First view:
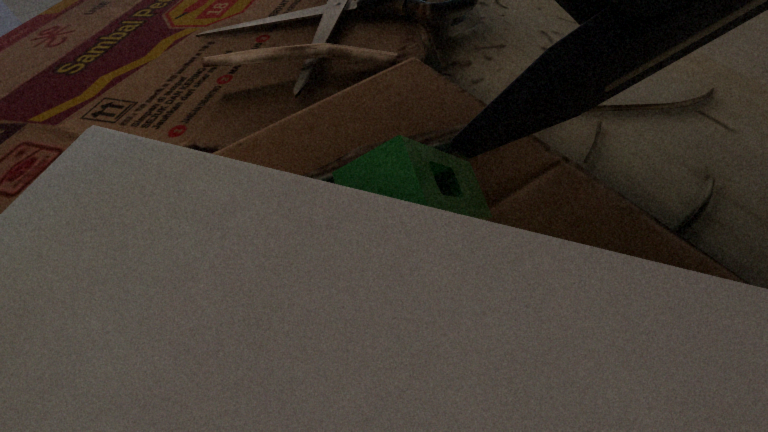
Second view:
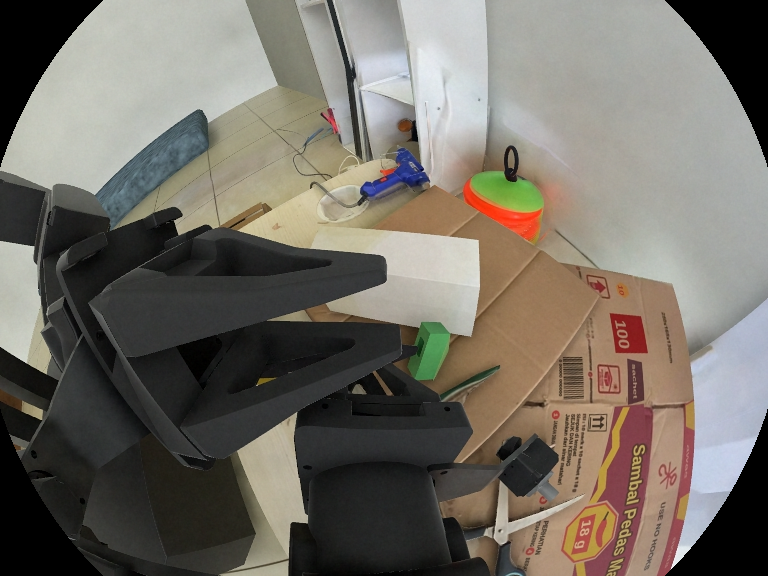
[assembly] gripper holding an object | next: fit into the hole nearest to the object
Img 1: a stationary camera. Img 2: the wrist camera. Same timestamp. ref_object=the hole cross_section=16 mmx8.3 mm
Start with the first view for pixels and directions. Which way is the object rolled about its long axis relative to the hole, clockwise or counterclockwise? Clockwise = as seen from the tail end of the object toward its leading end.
Clockwise

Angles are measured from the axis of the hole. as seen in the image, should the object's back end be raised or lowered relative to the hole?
it should be lowered.

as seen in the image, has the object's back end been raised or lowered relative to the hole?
it's been raised.

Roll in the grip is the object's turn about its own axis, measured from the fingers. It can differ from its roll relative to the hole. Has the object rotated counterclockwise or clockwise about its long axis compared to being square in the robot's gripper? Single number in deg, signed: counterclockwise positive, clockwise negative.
-9

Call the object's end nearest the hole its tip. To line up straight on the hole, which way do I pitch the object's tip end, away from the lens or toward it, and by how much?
Away from the lens, 5°

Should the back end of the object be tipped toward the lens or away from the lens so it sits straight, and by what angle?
Toward the lens, 5°
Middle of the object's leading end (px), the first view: (456, 151)
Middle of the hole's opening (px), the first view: (447, 180)
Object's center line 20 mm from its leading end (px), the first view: (537, 101)
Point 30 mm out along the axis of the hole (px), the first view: (577, 117)
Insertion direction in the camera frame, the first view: [-0.81, 0.38, 0.44]
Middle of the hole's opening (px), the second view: (419, 346)
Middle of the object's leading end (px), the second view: (417, 350)
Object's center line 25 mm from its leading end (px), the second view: (388, 354)
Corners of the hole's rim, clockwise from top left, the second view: (420, 335), (424, 341), (419, 358), (415, 351)
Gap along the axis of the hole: 4.7 mm
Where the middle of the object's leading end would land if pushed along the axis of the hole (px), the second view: (422, 350)
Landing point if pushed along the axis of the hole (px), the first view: (438, 160)
